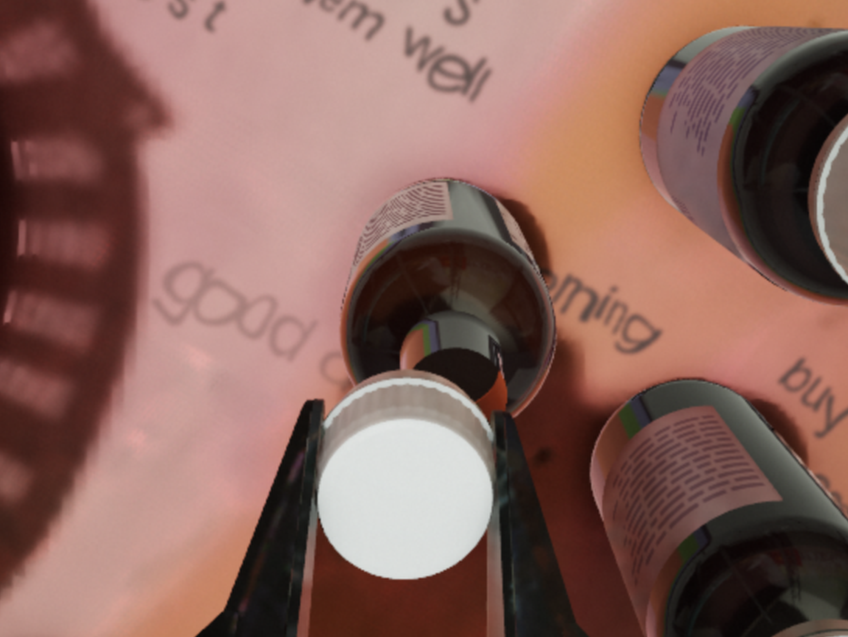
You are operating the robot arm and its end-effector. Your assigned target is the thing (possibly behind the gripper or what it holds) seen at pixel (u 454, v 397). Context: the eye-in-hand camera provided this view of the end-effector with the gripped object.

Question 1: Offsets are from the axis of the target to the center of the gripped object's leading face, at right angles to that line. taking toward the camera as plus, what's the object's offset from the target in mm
-3 mm
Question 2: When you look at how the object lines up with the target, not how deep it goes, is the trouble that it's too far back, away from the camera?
Yes
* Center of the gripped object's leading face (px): (406, 445)
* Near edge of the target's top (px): (453, 347)
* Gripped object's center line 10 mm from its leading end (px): (405, 480)
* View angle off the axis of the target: 21.2°
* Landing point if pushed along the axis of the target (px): (406, 419)
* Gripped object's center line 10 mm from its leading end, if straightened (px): (405, 480)
